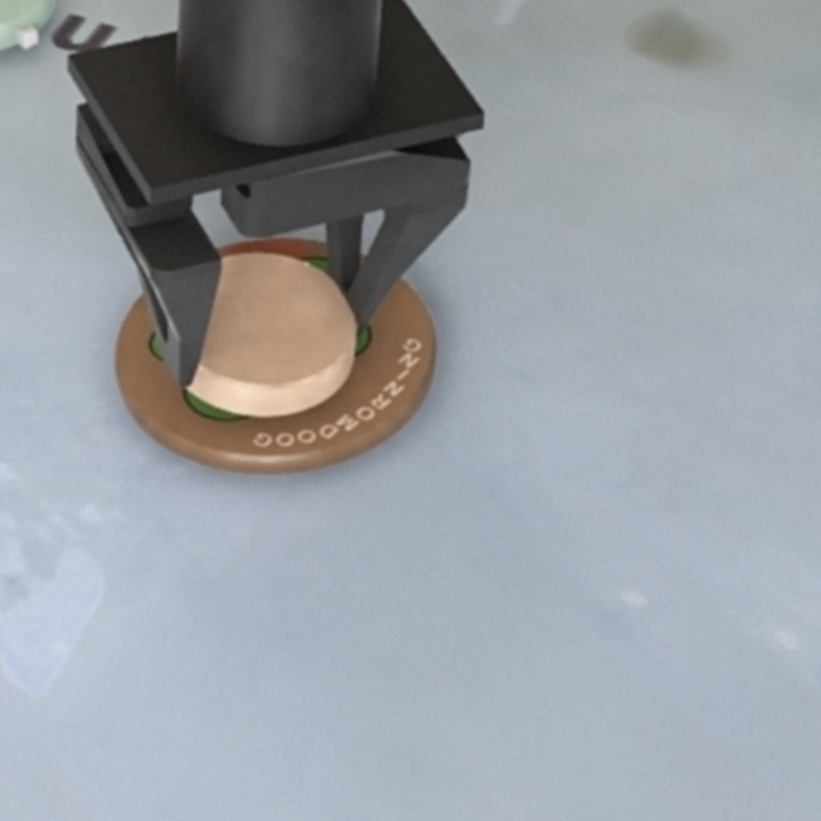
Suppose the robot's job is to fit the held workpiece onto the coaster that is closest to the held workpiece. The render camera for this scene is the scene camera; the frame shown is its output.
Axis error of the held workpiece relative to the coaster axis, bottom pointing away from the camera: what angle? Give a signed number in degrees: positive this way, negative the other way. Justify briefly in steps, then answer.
If it were straight, the held workpiece would be seen about 46° from end-on
It's seen about 44° from end-on
Its top leans 46 - 44 = 2° closer to the camera, so its bottom points farther from the camera
Final answer: 2

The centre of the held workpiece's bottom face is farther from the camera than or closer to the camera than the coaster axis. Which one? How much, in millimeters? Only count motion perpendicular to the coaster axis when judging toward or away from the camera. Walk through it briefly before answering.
Bottom at [259, 350], coaster at [275, 343]
Gap along the axis ≈ 5.8 mm
Pushed straight on, it lands at [260, 364]
Its miss has a component of 19.4 px closer to the camera
Scale that way ≈ 2.29 px/mm
Offset = 19.4 / 2.29 = 8.5 mm
Final answer: closer, 8.5 mm

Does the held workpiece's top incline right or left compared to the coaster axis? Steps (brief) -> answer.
Bottom at [259, 350]
10 mm back along its center line: [261, 327]
If it were straight, that would be at [257, 326]
The difference has a component of 3.7 px right
At about 3.35 px/mm, that's 3.7 / 3.35 = 1.1 mm
Its top leans asin(1.1 / 10) = 6° that way, so its bottom points left
Final answer: right
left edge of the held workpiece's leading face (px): [164, 349]
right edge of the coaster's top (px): [436, 333]
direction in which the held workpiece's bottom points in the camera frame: [-0.12, 0.73, 0.67]
